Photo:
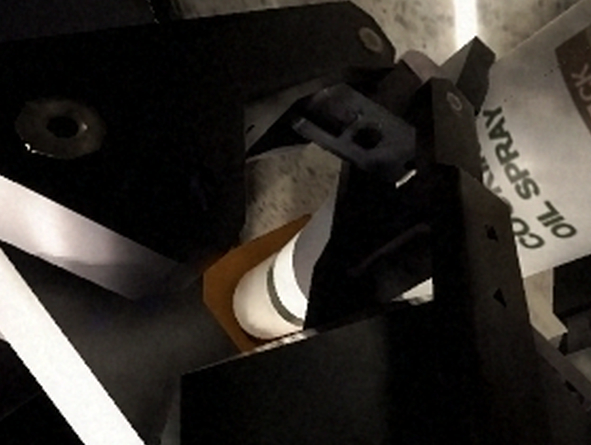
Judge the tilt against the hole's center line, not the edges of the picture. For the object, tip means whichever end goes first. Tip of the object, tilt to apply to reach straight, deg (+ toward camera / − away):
-3.3°

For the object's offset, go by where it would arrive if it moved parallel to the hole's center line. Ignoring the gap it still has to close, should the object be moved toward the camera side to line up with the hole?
No

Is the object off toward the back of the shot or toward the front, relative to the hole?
Toward the front

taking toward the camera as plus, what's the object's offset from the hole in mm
+5 mm

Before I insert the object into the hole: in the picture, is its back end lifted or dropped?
Lifted

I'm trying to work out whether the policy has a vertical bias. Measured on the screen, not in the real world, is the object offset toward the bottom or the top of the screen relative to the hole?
Top

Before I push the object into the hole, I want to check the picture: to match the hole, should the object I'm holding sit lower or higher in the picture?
lower

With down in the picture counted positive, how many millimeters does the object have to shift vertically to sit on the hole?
2 mm
